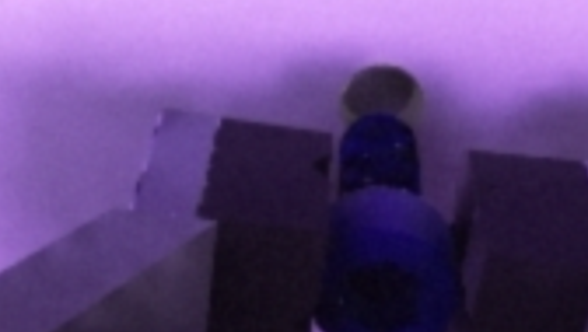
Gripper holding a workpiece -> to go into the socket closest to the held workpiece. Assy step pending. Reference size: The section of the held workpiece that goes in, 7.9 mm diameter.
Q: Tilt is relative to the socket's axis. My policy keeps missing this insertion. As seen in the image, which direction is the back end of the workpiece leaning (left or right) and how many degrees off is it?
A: Left, 2 degrees

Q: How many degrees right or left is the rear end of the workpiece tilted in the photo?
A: 2° left.

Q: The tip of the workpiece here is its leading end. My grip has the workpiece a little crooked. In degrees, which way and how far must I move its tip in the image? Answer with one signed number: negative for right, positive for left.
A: 2°

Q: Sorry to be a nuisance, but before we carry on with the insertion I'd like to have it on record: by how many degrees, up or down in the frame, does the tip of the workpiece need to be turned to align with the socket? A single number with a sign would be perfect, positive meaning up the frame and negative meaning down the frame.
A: -14°

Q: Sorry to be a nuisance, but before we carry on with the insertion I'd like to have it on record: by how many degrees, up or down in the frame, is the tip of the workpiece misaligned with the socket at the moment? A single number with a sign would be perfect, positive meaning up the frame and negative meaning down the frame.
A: +14°

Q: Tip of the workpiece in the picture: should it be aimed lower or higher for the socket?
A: lower

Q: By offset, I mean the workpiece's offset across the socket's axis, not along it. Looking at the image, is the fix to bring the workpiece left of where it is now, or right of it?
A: The fix is to bring it right.

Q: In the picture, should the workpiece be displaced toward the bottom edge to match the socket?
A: No
